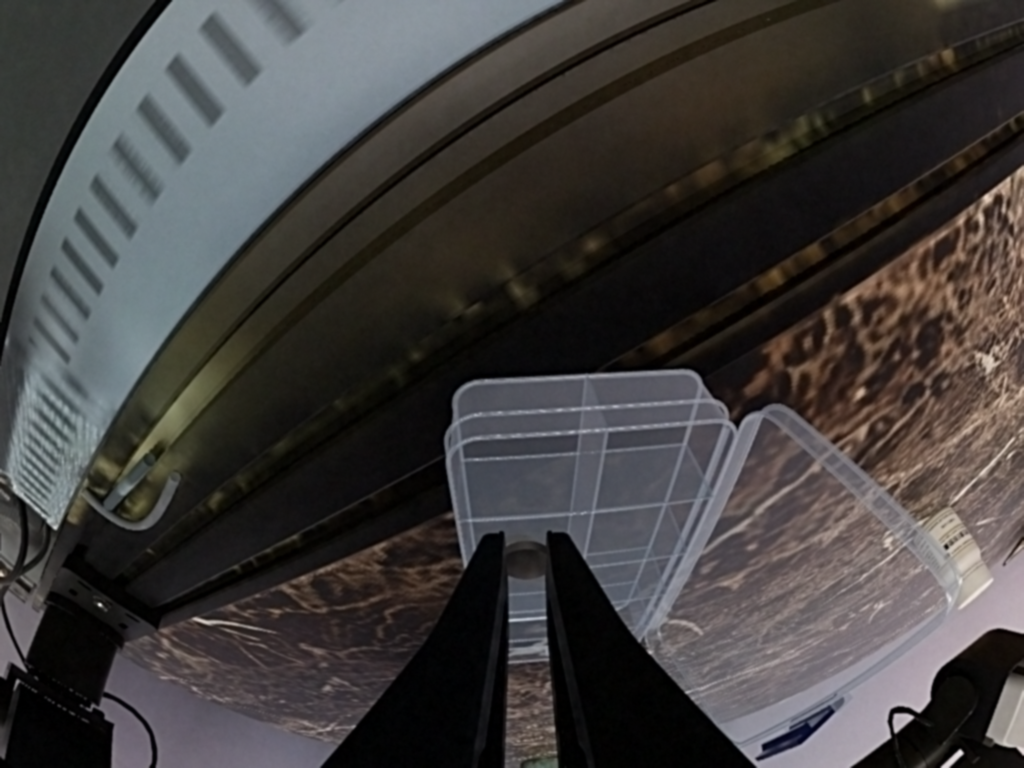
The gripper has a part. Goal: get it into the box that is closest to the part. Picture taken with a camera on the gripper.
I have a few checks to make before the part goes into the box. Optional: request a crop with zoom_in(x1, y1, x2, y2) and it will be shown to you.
zoom_in(420, 410, 680, 670)
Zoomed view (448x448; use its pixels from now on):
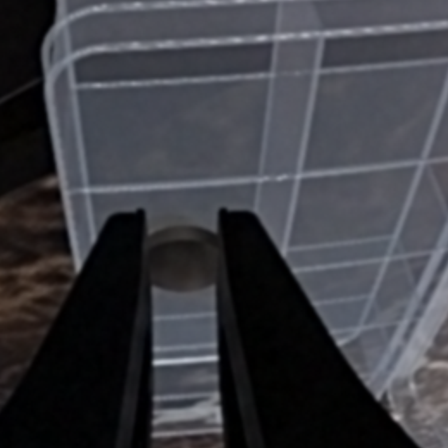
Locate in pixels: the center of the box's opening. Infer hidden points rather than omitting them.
(181, 237)
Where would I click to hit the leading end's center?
(182, 245)
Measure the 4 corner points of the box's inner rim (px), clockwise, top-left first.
(67, 192), (294, 178), (277, 271), (84, 285)
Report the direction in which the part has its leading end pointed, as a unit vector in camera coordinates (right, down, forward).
[0.01, -0.51, 0.86]
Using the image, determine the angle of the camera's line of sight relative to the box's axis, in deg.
56 degrees
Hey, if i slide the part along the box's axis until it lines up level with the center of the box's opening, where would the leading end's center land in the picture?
(180, 221)
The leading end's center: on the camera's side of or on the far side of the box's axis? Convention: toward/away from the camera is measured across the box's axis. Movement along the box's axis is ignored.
camera's side
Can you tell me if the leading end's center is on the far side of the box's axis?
no
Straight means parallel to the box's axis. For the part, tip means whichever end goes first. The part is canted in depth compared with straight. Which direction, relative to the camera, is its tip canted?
Away from the camera
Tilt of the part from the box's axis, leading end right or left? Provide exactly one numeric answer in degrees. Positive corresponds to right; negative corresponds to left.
4
